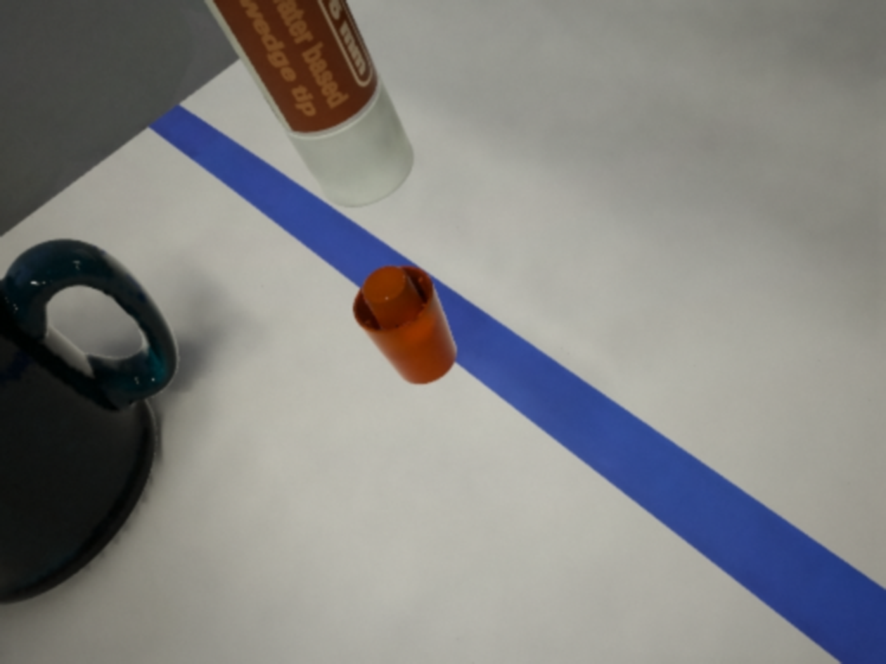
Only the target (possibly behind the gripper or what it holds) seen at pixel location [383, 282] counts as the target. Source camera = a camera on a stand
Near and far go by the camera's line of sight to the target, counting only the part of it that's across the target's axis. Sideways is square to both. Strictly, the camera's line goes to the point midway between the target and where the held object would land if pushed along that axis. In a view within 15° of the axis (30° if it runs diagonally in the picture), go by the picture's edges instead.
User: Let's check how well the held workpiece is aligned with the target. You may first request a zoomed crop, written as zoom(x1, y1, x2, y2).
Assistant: zoom(140, 0, 640, 500)
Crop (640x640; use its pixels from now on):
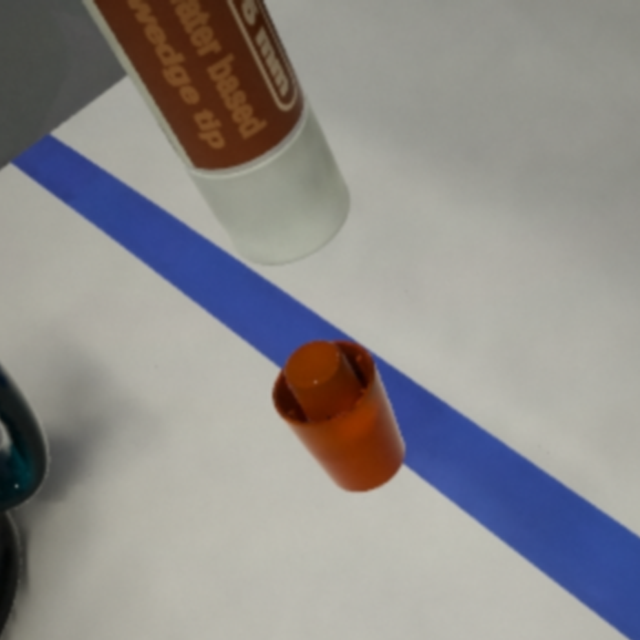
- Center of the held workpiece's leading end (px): (290, 216)
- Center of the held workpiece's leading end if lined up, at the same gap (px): (236, 226)
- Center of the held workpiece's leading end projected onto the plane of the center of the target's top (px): (359, 355)
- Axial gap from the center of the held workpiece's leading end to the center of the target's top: 0.030 m
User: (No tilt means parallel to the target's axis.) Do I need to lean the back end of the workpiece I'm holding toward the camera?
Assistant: No.
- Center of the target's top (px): (311, 361)
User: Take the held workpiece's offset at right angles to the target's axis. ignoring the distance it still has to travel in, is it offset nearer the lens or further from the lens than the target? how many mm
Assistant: nearer the lens, 4 mm
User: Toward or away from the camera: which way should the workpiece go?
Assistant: Away from the camera
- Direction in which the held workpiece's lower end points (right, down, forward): [0.28, 0.52, 0.81]
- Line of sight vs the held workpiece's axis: 50°
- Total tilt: 5°
